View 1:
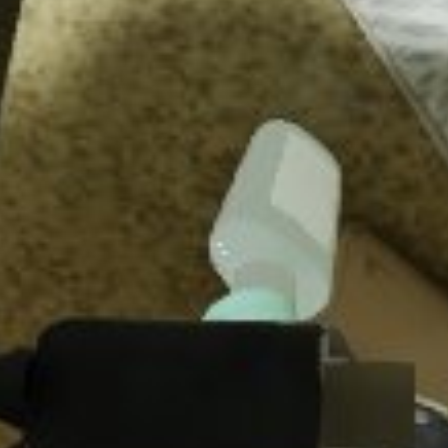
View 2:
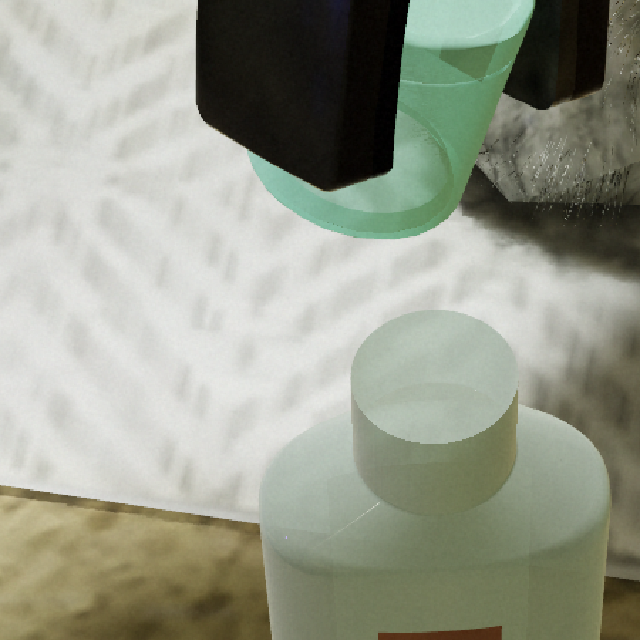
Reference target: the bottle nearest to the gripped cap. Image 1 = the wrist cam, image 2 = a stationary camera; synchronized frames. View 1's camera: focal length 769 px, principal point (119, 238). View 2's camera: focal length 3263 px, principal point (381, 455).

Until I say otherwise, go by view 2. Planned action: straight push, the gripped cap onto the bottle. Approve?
No. Swing the gripped cap's back end 16° left and 7° closer to the camera, pivoting on its leading end. Move the gripped cap 7.4 mm right and 9.5 mm closer to the camera. Then push it straight on.

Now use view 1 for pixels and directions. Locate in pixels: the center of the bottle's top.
(258, 314)

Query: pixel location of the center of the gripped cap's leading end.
(248, 328)

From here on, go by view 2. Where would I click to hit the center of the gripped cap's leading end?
(354, 163)

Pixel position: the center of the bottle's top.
(434, 375)

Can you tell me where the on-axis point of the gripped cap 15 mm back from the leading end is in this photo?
(393, 51)

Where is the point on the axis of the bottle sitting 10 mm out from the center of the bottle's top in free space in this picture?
(433, 316)

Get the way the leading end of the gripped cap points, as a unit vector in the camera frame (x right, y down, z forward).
[-0.26, 0.66, 0.71]

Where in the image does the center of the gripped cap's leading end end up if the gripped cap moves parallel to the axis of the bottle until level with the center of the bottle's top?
(361, 306)

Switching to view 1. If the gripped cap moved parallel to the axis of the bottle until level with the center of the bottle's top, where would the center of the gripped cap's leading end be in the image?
(262, 275)
